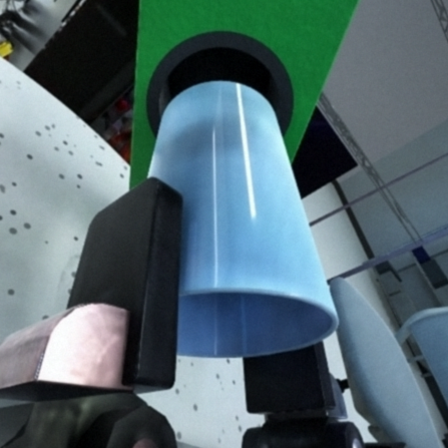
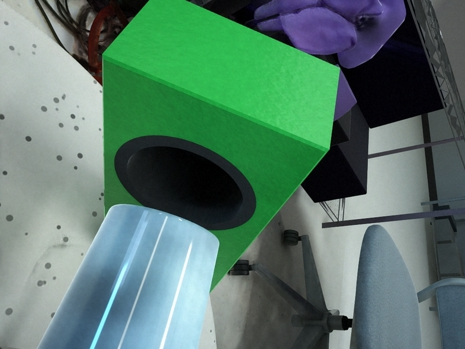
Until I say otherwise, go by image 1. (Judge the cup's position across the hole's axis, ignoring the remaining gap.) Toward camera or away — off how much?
0.7 mm toward the camera.
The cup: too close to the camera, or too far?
Too close
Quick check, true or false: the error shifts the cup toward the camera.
True
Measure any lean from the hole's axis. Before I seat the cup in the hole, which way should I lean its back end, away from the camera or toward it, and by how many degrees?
Toward the camera, by 14.9 degrees.
